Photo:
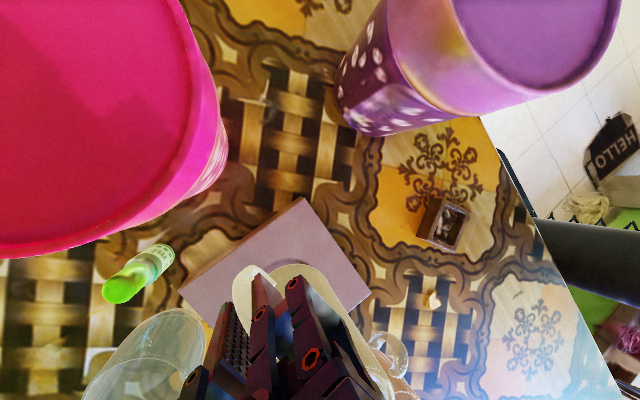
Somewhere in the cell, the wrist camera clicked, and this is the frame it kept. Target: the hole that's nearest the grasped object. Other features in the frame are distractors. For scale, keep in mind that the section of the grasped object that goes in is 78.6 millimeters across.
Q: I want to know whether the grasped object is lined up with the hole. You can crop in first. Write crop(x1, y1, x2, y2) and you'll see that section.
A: crop(190, 210, 350, 370)
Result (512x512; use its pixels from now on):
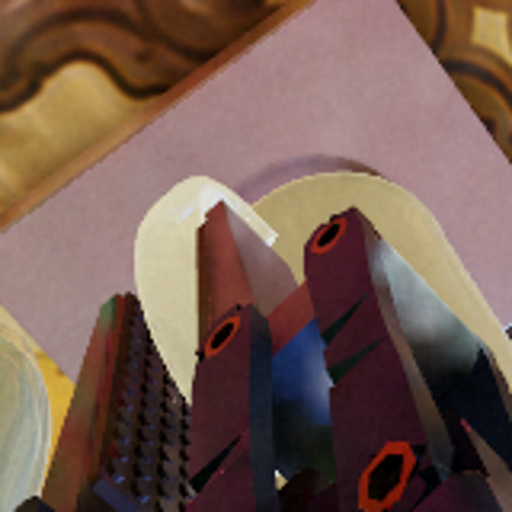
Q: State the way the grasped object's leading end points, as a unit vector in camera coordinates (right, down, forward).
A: [-0.27, -0.11, 0.96]
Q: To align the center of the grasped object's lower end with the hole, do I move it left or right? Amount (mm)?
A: left, 4 mm
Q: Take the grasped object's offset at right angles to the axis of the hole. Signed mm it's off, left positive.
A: -4 mm
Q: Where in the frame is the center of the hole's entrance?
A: (310, 268)
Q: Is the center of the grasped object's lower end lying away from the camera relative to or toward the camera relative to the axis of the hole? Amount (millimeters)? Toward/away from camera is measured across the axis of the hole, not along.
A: toward, 6 mm
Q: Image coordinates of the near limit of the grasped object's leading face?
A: (296, 179)
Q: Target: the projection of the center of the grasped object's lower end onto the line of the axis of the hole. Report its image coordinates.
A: (323, 315)
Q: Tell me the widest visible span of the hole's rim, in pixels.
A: 241 px
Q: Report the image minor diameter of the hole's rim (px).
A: 215 px
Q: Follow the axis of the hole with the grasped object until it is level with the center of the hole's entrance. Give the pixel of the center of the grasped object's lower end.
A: (316, 249)
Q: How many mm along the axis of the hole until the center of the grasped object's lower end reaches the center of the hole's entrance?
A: 34 mm
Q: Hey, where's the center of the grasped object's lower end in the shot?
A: (331, 294)
